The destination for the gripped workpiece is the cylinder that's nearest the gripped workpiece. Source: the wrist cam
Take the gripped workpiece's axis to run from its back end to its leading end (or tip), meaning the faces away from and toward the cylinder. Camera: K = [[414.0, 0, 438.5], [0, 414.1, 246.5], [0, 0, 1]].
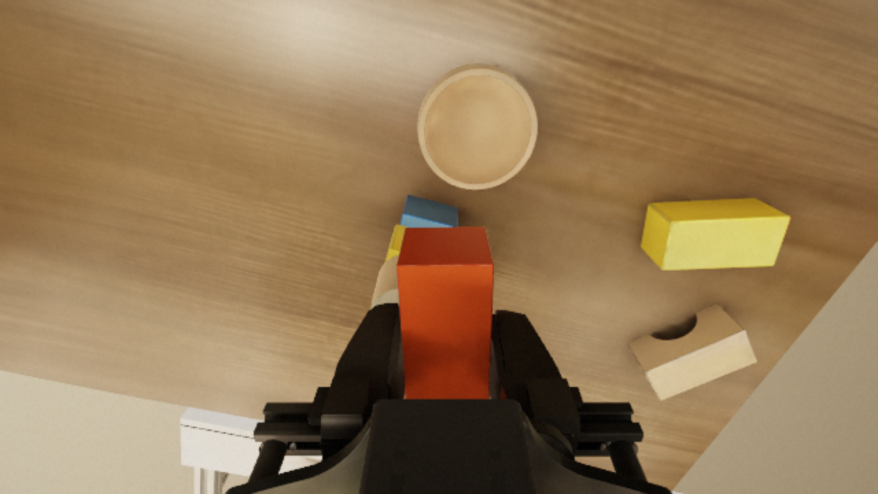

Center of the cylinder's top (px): (405,319)
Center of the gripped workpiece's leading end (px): (446,299)
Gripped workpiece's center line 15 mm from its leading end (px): (446,321)
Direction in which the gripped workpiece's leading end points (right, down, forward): [0.00, -0.42, 0.91]
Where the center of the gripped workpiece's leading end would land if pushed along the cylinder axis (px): (446,296)

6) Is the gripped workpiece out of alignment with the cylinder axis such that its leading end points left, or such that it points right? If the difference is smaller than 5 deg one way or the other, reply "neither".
neither

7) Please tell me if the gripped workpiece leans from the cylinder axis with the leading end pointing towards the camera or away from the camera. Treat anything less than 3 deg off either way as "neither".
neither

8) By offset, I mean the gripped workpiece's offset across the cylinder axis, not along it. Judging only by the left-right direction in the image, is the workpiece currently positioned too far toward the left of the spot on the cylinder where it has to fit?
No

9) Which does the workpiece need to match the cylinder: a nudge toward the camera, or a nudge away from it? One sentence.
It needs a nudge away from the camera.
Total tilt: 1 deg
